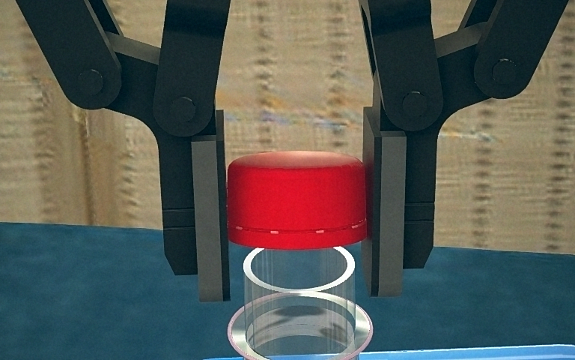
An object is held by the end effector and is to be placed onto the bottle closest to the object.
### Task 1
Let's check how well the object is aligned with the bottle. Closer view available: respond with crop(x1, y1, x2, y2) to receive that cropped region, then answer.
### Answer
crop(160, 100, 420, 360)
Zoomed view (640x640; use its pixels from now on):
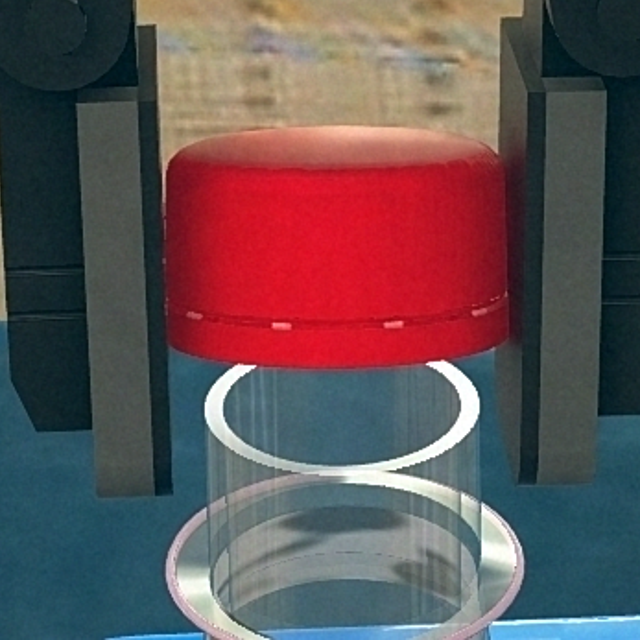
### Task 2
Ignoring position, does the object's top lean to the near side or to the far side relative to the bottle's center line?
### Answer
far side
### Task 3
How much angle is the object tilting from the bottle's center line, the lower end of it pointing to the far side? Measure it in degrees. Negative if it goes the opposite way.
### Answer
-18
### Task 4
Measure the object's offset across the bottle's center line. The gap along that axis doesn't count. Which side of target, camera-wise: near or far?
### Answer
Near.
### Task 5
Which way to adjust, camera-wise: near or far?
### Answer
Far.
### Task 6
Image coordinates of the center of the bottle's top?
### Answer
(341,405)
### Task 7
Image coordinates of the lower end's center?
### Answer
(336,336)
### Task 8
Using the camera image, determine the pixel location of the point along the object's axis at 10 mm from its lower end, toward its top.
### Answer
(335,224)
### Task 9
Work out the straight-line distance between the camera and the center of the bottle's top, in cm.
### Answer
30.0 cm
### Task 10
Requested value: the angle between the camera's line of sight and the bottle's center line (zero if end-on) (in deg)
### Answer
61°
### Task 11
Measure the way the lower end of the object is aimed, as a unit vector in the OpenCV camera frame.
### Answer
[0.01, 0.99, 0.14]
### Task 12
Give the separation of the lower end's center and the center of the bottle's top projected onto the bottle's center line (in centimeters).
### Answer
0.8 cm
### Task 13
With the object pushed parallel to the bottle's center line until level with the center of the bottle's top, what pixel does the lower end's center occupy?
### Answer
(338,411)
